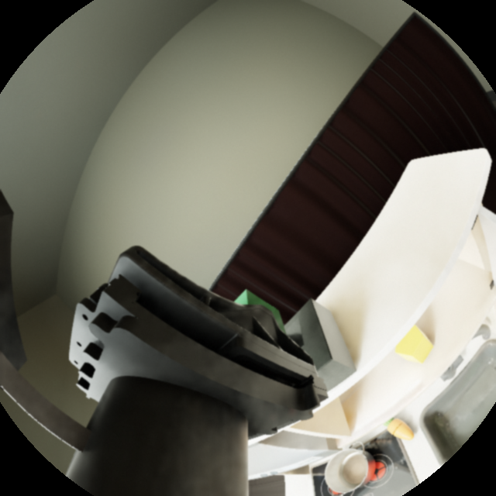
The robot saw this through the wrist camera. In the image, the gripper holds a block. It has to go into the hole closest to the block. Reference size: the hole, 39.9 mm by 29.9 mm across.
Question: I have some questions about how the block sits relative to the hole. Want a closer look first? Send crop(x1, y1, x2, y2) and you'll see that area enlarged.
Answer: crop(230, 270, 350, 390)
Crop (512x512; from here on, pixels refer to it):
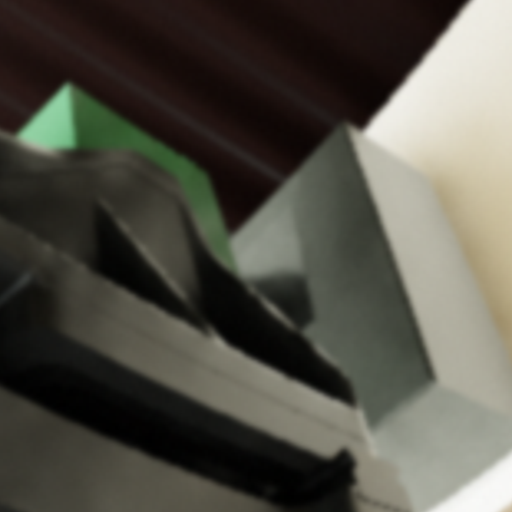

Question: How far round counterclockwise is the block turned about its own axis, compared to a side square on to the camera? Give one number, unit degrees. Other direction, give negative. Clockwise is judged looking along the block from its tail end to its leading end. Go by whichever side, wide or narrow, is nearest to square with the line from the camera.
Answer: -31

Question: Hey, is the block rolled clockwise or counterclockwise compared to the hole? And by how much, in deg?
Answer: counterclockwise, 3°

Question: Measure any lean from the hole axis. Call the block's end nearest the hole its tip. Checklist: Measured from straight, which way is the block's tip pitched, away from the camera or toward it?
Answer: The tip is pitched 10° away from the camera.

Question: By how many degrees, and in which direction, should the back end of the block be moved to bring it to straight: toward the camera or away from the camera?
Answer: 10°, away from the camera

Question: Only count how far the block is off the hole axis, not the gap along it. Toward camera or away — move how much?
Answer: 9 mm away from the camera.

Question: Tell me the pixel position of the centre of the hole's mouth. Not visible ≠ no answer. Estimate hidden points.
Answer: (257, 299)

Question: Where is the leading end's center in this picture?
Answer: (179, 267)

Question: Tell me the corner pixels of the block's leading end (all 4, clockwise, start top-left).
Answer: (127, 248), (207, 173), (244, 290), (147, 368)

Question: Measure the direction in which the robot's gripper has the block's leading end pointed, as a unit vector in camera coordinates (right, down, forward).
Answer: [0.77, 0.59, 0.26]

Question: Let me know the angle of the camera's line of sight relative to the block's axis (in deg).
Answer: 56°

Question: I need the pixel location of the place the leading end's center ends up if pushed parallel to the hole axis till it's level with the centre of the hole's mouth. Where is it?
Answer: (270, 316)
